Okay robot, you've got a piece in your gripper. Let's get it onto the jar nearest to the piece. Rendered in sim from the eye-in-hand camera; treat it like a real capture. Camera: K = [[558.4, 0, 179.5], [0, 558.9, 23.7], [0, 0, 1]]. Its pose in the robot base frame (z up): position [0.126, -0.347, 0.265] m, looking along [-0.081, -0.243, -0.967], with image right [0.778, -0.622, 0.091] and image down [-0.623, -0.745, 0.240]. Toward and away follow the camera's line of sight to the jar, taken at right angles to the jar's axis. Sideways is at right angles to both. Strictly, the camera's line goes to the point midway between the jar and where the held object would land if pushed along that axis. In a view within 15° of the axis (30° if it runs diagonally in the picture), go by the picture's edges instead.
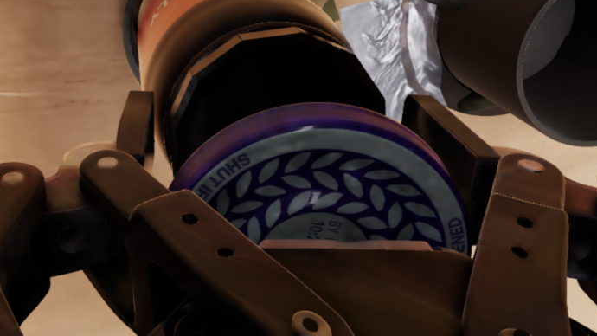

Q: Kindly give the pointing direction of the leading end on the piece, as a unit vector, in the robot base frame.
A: [0.10, -0.02, -0.99]
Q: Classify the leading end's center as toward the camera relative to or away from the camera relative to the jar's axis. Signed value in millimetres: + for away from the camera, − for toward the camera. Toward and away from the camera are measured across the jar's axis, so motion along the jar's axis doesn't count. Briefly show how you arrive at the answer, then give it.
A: Leading end at (306, 239), jar at (280, 141)
Gap along the axis ≈ 28.6 mm
Pushed straight on, it lands at (274, 175)
Its miss has a component of 26.4 px away from the camera
Scale that way ≈ 3.31 px/mm
Offset = 26.4 / 3.31 = 8.0 mm
Answer: 8.0
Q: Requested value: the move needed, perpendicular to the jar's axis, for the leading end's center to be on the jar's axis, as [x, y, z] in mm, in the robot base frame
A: [7.2, 6.8, 0.0]
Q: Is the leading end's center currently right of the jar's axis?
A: no
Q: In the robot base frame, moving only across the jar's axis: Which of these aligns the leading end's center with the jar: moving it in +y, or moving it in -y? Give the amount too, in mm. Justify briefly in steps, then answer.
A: Move right ≈ 5.9 mm, along [0.98, -0.18, 0.00]
Move away from the camera ≈ -8.0 mm, along [-0.18, -0.98, 0.00]
y: 5.9 × -0.18 + -8.0 × -0.98 = 6.8 mm
Answer: +y, 6.8 mm
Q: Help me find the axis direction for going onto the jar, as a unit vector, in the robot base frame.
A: [0.00, 0.00, -1.00]
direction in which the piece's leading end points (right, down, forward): [0.00, -0.28, 0.96]
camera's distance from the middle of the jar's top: 15.5 cm
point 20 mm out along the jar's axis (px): (303, 179)
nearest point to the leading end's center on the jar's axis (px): (315, 199)
